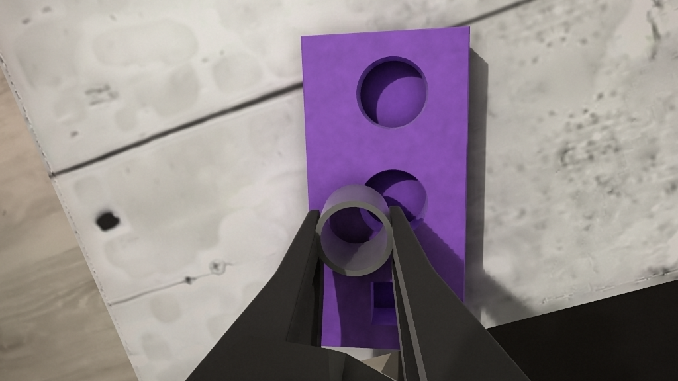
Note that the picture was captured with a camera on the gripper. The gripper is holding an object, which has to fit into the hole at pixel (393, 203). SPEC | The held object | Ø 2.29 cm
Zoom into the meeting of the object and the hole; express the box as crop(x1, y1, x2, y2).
crop(270, 80, 490, 300)
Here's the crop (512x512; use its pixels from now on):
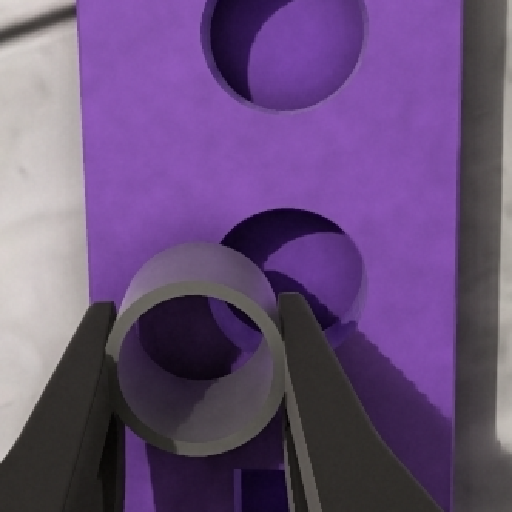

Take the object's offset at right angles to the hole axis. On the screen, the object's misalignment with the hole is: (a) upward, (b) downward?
(b) downward

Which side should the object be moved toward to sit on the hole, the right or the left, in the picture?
right

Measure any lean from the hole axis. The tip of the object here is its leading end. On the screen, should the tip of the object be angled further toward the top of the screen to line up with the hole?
No

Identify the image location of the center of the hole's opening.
(286, 286)

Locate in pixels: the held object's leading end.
(199, 318)

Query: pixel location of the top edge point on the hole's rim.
(288, 207)

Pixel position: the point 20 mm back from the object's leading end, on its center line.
(195, 360)

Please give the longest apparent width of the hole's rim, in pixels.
161 px

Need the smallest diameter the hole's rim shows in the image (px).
155 px

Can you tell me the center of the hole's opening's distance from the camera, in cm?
15.3 cm

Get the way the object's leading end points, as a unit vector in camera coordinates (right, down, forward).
[0.06, -0.21, 0.98]

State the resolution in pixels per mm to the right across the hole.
6.8

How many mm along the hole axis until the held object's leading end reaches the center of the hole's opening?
Unclear from nearly end-on: roughly 0 to 15 mm. A side view would settle it.

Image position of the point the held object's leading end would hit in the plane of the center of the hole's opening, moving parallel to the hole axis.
(202, 312)

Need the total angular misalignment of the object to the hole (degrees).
4.8°
